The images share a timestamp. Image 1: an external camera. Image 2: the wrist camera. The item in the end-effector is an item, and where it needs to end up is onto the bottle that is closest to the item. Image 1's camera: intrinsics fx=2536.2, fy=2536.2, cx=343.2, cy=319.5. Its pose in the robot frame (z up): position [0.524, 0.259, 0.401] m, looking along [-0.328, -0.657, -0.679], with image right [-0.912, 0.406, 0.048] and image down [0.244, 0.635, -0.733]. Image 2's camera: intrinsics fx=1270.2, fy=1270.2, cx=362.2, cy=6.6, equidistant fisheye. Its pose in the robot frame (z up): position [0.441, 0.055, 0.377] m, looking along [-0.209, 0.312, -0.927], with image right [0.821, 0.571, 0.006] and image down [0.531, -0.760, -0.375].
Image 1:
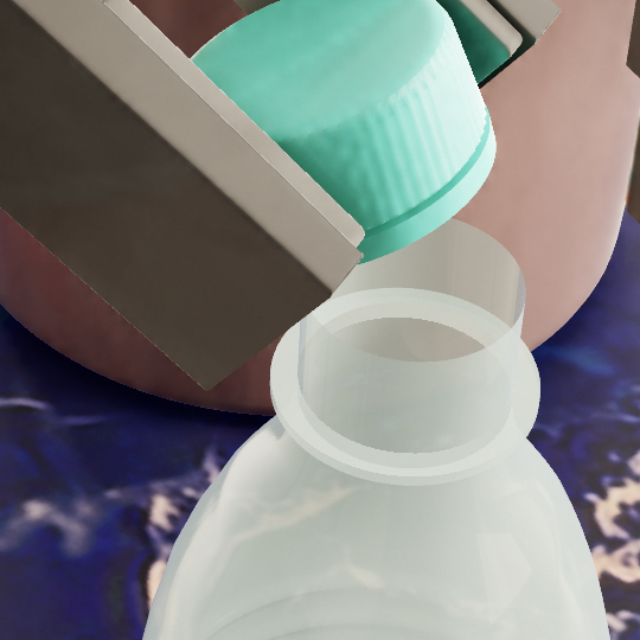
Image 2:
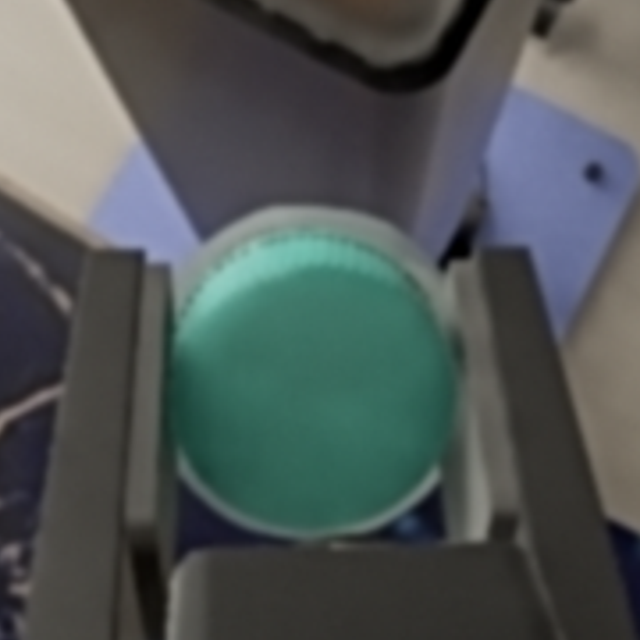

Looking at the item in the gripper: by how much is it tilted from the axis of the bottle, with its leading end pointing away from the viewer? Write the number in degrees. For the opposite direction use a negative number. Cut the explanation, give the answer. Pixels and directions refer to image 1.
-6

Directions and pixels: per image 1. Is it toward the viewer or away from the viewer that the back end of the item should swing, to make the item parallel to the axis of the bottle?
toward

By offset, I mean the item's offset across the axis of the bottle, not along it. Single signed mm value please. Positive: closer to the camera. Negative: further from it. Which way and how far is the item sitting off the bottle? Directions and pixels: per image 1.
-1

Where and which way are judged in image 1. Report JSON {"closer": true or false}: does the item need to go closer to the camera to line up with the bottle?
{"closer": true}
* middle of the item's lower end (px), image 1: [352, 182]
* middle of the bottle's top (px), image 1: [405, 375]
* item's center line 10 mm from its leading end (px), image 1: [323, 108]
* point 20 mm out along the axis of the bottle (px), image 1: [417, 248]
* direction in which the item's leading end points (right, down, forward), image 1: [0.31, 0.77, 0.55]
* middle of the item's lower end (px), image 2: [307, 364]
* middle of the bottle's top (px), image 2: [296, 333]
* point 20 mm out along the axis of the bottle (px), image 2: [289, 313]
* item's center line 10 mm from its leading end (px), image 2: [311, 387]
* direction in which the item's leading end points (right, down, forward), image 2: [-0.09, 0.01, 1.00]
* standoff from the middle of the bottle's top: 28 mm
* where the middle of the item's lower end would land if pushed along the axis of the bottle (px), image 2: [314, 384]
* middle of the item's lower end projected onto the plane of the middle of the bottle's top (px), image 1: [340, 364]
